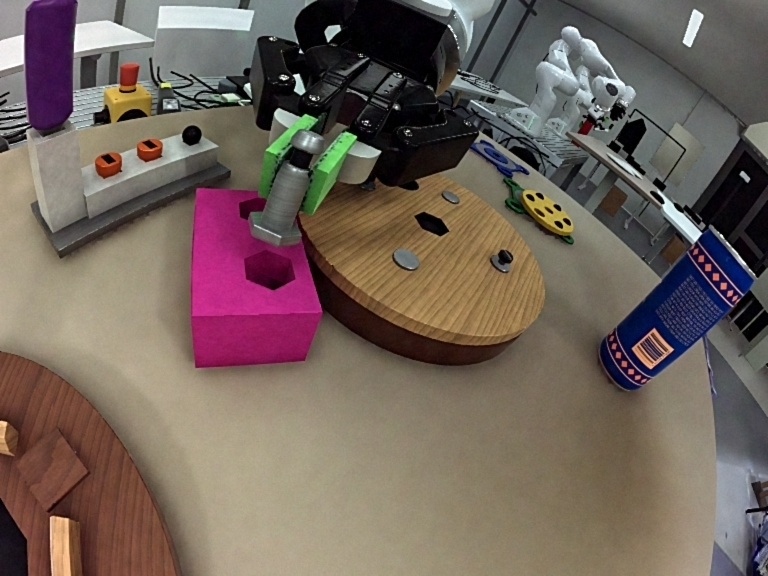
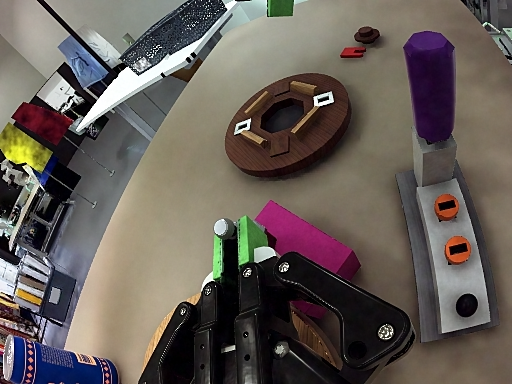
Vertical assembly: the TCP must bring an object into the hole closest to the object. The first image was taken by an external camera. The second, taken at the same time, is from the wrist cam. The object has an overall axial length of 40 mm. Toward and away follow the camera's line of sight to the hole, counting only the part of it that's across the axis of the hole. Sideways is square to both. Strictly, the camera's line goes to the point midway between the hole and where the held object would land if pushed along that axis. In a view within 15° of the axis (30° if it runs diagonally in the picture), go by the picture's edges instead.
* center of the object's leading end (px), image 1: x=272, y=234
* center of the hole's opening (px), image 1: x=269, y=268
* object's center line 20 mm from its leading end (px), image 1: x=290, y=185
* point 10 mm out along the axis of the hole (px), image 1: x=273, y=250
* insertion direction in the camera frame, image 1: [-0.36, 0.67, 0.65]
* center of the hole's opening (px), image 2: x=263, y=245
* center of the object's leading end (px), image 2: x=254, y=236
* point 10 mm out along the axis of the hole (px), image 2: x=256, y=240
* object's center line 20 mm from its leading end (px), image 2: x=239, y=232
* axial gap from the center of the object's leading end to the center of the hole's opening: 16.4 mm
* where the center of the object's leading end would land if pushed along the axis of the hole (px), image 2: x=265, y=245
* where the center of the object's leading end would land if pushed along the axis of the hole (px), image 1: x=265, y=265
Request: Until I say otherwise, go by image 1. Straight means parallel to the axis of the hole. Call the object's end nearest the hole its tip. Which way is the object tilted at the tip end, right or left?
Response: Left
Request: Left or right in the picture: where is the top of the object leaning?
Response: Right
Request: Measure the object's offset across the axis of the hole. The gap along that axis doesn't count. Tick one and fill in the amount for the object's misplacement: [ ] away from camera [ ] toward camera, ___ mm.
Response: Away from camera, 1.5 mm
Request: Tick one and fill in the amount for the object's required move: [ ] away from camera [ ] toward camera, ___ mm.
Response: Toward camera, 1.5 mm
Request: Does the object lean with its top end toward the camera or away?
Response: away
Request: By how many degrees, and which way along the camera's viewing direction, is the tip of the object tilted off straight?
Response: 14° toward the camera
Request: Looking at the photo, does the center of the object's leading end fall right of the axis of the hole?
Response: no
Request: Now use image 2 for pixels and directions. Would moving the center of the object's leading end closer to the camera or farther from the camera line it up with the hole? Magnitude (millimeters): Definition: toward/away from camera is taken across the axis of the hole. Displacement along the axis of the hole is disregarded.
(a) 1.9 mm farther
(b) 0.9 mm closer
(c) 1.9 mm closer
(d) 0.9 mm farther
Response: a
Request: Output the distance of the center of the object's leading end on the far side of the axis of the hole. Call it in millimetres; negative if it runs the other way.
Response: -1.9
